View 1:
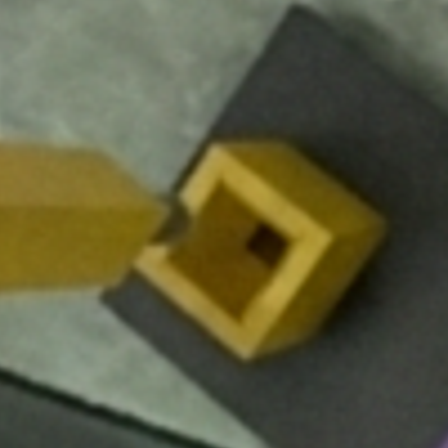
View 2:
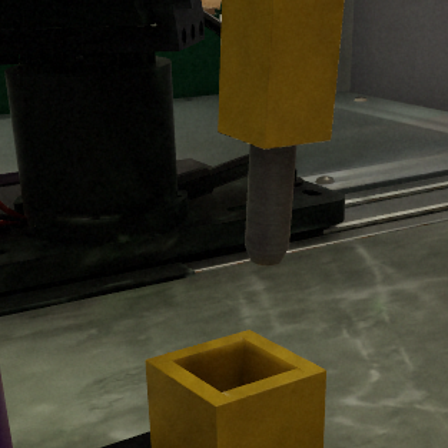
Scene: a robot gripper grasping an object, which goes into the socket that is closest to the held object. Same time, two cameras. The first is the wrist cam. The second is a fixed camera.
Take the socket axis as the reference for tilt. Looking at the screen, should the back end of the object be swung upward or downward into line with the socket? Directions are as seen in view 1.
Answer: downward
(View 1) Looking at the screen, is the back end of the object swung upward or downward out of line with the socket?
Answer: upward
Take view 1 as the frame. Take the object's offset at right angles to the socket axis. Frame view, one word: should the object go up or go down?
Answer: down
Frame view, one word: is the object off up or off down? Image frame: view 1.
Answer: up
